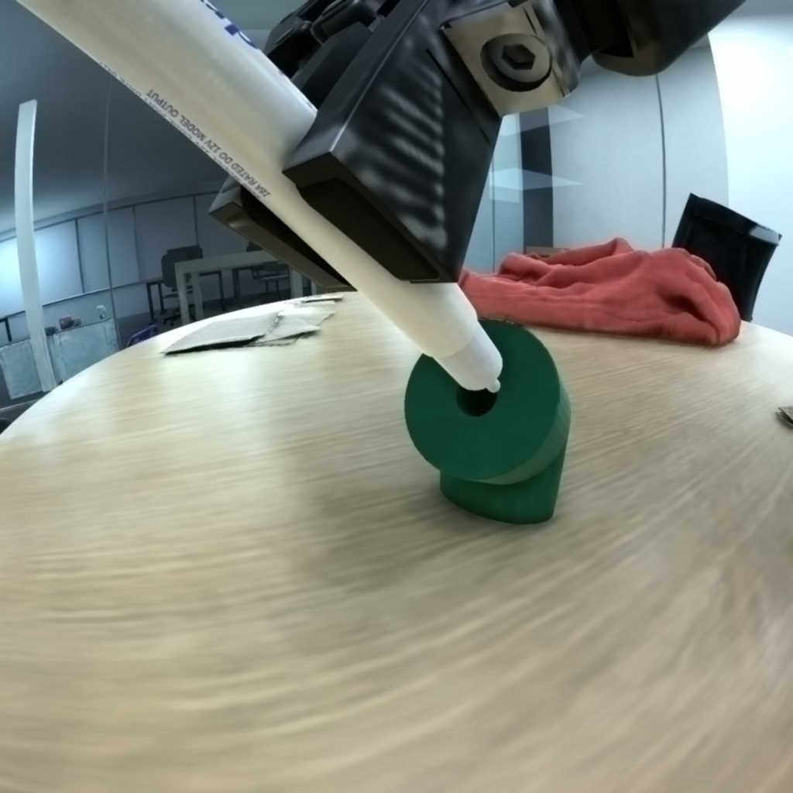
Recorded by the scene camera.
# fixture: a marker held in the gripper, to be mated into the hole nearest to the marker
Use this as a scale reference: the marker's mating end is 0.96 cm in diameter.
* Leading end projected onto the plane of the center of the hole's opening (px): x=504, y=396
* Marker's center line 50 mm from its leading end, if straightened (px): x=351, y=263
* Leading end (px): x=495, y=388

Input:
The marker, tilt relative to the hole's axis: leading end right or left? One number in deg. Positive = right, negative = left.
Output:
1
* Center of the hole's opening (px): x=476, y=394

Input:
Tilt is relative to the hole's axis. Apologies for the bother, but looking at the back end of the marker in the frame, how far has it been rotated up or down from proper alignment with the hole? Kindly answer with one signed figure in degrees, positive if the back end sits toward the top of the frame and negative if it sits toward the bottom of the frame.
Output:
+8°

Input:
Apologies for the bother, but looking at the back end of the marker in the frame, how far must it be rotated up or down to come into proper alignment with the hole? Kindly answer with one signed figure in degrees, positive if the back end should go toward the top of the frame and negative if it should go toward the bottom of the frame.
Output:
-8°
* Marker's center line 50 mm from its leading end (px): x=351, y=221

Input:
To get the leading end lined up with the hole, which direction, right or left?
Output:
Left

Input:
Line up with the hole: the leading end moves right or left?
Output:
Left
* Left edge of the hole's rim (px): x=455, y=398

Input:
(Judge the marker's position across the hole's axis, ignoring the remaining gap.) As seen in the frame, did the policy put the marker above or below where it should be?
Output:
Below

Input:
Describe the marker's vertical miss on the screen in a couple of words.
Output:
Too far down
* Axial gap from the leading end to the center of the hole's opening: 7.1 mm
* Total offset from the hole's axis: 7.1 mm
